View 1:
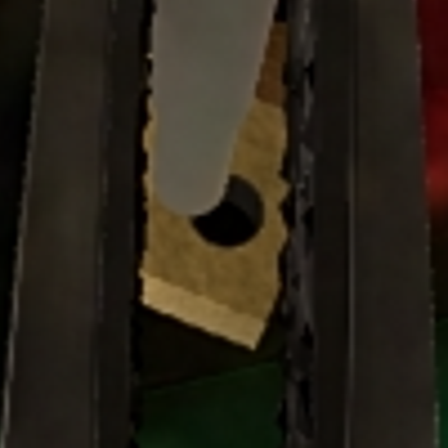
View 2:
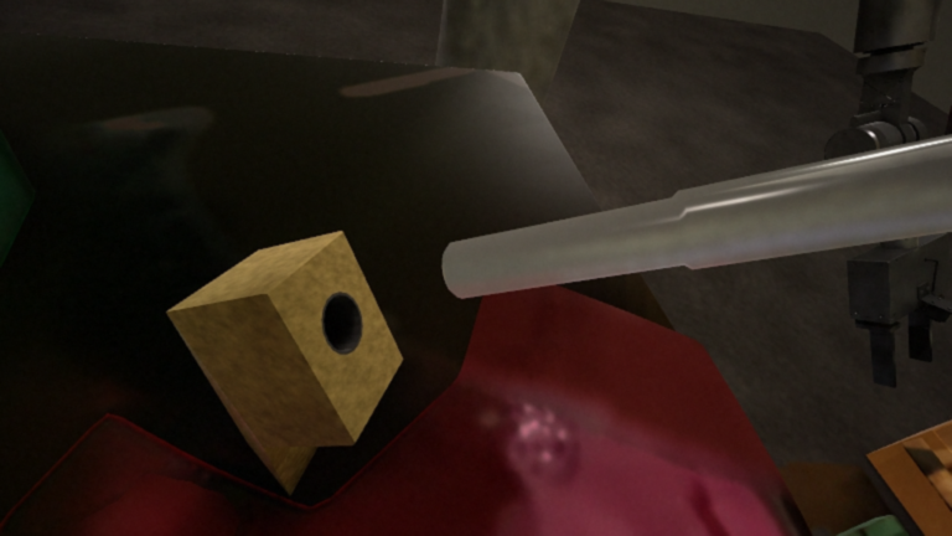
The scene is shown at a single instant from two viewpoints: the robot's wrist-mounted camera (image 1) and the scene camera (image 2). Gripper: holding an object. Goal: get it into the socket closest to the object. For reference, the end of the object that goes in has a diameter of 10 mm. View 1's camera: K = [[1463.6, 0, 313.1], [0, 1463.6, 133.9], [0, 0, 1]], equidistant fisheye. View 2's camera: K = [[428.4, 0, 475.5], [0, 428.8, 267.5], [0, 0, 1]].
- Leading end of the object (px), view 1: (189, 182)
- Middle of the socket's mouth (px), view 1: (226, 211)
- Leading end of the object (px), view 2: (452, 271)
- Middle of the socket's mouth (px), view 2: (343, 322)
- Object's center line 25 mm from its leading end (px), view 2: (598, 245)
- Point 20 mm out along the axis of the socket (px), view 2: (439, 309)
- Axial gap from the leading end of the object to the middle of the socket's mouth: 22.2 mm
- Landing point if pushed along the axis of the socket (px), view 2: (347, 289)
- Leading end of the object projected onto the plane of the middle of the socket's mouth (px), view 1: (183, 223)
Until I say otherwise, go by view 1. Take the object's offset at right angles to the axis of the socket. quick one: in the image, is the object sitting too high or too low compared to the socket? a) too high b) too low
b
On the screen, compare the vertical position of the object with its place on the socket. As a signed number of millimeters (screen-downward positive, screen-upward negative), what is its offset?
+2.0 mm
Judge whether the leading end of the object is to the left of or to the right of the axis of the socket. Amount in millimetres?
6.4 mm left
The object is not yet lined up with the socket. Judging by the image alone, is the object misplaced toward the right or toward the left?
Toward the left
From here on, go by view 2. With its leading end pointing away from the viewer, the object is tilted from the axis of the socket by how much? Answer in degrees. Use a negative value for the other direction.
0
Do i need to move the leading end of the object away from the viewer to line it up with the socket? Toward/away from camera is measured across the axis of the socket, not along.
No
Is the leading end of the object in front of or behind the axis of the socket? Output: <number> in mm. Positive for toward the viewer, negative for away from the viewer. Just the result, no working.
-2.7
